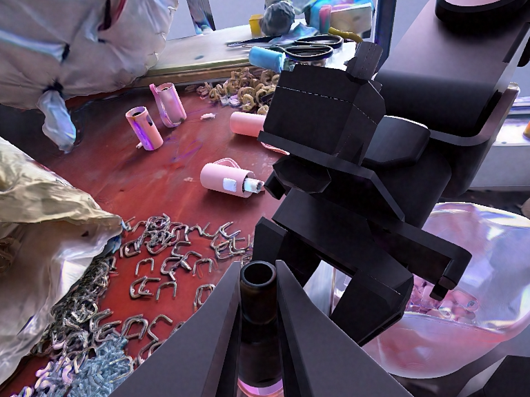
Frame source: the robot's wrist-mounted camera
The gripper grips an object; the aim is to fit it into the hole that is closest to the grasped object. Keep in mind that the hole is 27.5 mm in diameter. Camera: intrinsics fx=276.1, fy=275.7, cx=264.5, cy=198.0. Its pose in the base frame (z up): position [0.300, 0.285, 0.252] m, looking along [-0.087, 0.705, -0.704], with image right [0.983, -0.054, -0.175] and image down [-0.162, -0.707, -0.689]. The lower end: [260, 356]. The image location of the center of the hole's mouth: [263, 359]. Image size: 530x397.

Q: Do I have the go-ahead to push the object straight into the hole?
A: No. Swing the object's back end 9° left and 15° down in the image, pivoting on its lower end. Then guide it straight in.

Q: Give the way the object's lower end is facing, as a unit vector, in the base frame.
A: [-0.17, -0.25, -0.95]

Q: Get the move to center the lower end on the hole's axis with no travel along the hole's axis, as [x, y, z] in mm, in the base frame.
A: [0.4, -0.1, 0.0]

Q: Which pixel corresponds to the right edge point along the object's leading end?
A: [290, 357]

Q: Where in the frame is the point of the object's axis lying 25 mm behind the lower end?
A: [259, 321]

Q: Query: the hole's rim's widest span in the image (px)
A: 67 px

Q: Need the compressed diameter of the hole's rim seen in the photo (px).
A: 57 px

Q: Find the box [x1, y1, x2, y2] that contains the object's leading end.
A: [231, 329, 290, 388]

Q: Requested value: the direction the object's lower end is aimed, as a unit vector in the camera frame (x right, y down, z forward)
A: [0.01, 0.86, 0.51]

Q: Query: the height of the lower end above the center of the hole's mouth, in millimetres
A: 5.1 mm

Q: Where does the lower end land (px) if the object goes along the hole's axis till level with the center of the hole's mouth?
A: [262, 359]
